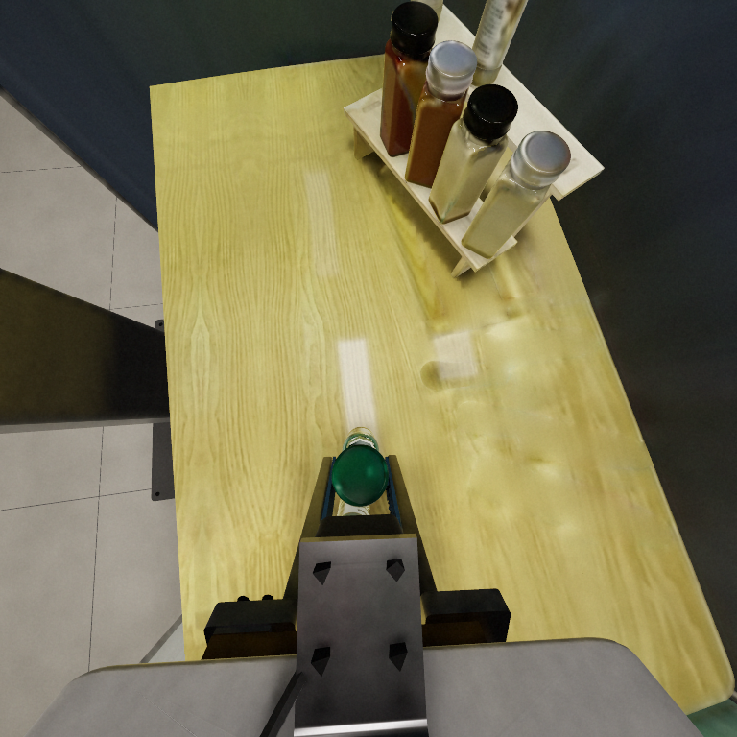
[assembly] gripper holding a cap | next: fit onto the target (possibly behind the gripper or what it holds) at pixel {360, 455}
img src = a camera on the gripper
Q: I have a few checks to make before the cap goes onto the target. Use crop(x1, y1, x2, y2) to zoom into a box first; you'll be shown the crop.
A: crop(300, 410, 410, 520)
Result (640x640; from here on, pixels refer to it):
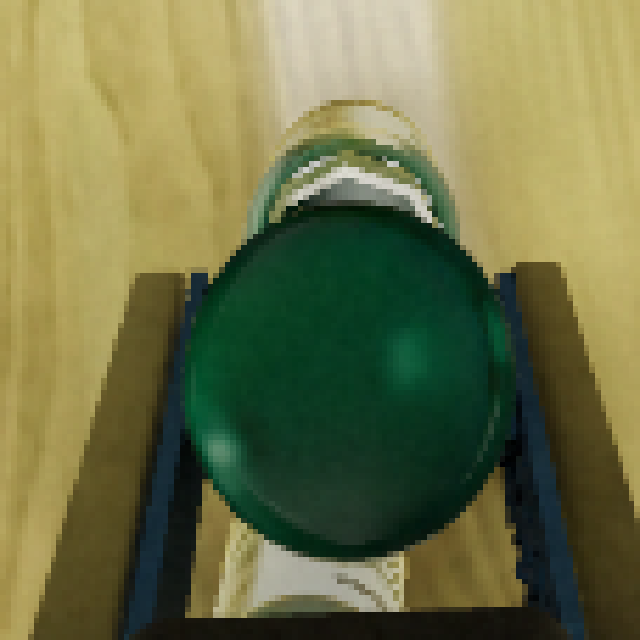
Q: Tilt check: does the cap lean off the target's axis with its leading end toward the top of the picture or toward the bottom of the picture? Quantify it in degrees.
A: 22.7° down
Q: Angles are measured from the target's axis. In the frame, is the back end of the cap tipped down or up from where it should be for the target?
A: up
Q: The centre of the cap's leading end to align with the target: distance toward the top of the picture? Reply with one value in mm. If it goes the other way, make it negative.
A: 8.4
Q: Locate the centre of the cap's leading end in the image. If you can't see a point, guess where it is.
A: (350, 398)
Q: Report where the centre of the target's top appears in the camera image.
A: (352, 267)
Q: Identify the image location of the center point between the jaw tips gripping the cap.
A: (349, 337)
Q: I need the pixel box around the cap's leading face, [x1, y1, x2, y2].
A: [203, 249, 494, 565]
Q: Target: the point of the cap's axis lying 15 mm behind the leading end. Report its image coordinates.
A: (350, 378)
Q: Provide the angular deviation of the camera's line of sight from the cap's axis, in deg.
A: 7.5
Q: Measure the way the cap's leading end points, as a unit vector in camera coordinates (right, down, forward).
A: [-0.03, 0.54, 0.84]
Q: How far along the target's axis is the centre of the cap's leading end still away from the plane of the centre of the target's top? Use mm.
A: Hard to tell from nearly end-on: about 32 to 54 mm. A look from the side would settle it.
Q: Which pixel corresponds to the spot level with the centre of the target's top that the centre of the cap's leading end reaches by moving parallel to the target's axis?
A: (351, 328)
